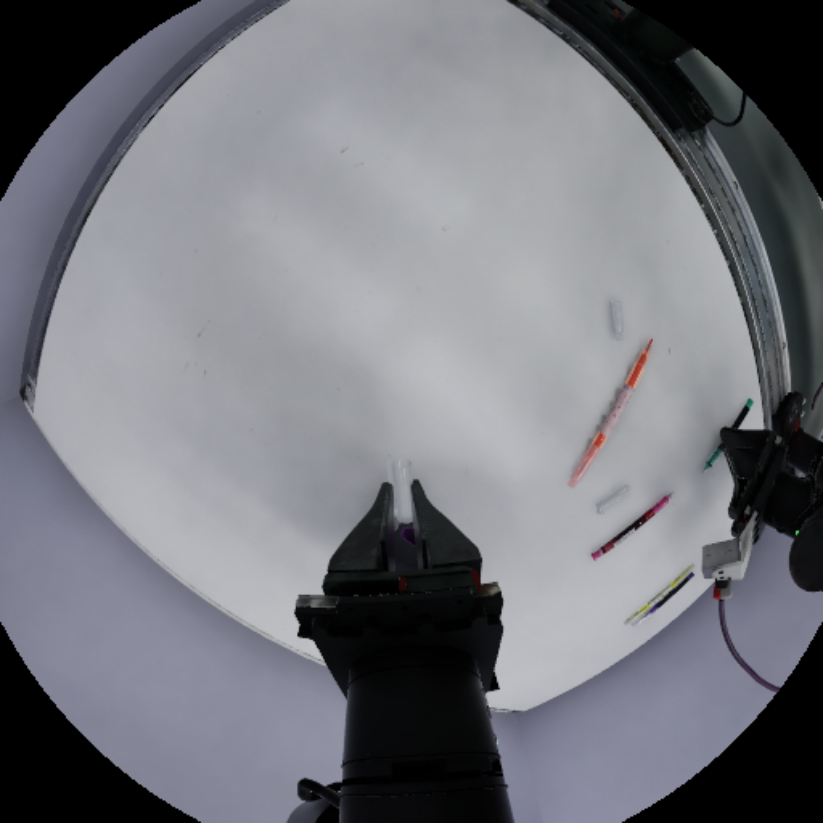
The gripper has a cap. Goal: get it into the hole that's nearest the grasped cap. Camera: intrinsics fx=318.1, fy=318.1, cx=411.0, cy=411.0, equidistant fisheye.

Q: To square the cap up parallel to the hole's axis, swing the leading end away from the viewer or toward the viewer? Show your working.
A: If it were straight, the cap would be seen about 38° from end-on
It's seen about 53° from end-on
Its rear end leans 53 - 38 = 15° away from the viewer, so its leading end points toward the viewer
Final answer: away
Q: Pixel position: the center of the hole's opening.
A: (416, 535)
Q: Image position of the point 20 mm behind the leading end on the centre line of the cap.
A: (401, 491)
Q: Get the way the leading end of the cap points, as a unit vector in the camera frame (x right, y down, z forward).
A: [0.06, 0.95, 0.31]
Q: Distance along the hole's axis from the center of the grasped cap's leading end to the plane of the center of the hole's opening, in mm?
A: 18.6 mm
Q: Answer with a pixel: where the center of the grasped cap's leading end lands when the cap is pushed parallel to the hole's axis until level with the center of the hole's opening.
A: (405, 533)
